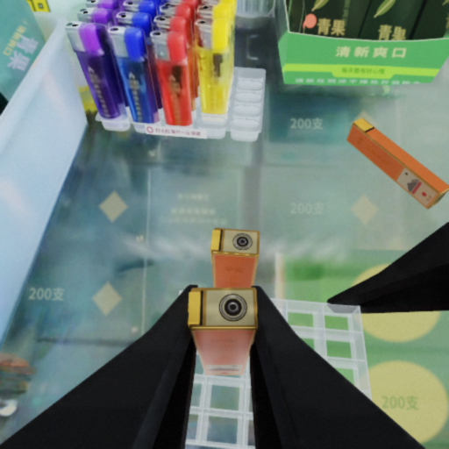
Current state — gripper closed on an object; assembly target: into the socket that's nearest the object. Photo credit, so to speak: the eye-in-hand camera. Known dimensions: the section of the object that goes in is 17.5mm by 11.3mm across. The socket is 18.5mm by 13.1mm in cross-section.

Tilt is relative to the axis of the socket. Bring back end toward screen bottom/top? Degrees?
Toward screen top, 3°
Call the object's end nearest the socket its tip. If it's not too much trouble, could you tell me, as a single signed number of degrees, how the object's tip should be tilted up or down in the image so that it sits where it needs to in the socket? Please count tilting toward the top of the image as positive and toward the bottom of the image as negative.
-3°
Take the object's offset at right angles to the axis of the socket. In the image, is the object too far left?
Yes
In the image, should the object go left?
No
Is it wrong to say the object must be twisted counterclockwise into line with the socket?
Yes
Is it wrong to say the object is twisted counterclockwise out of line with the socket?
No
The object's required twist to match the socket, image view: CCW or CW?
CW
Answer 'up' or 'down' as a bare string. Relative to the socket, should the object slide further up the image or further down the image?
up
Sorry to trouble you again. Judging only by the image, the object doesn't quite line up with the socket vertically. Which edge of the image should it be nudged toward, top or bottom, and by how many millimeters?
Top, 2 mm
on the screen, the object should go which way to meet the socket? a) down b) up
b
